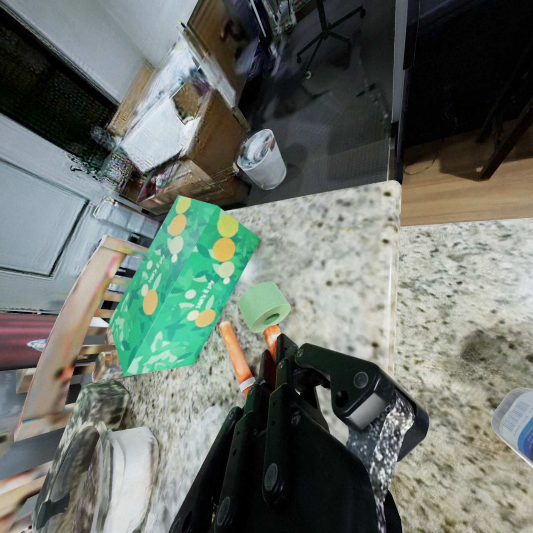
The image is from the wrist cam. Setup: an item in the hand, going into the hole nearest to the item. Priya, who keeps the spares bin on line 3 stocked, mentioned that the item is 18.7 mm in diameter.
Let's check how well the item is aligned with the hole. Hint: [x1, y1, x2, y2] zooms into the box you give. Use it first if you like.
[220, 290, 320, 390]
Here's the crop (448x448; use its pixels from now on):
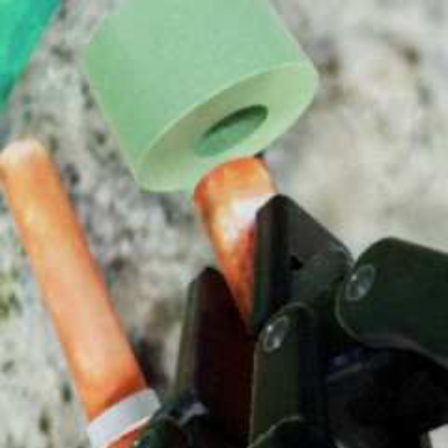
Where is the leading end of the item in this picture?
(230,184)
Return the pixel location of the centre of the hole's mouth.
(231,131)
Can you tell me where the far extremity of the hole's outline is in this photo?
(238,144)
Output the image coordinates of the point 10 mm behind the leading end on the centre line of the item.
(247,222)
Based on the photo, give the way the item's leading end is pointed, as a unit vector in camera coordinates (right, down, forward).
[-0.37, -0.55, 0.75]
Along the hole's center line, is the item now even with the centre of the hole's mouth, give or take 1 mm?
no
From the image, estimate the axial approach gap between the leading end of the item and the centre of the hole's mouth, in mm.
12 mm
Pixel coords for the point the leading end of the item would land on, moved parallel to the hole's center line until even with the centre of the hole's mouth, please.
(206,141)
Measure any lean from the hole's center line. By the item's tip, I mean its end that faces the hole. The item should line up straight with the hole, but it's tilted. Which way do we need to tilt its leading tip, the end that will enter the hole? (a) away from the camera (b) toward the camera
b
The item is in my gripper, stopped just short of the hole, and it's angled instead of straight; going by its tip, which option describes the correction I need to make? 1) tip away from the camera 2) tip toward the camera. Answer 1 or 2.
2
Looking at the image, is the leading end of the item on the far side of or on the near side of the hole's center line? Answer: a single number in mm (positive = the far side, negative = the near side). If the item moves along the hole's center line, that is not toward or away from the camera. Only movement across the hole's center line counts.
-3
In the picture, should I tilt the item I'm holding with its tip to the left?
Yes
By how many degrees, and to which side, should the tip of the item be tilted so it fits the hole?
3° to the left
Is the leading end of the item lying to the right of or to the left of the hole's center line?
left
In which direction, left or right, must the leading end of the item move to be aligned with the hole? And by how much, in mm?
right, 6 mm
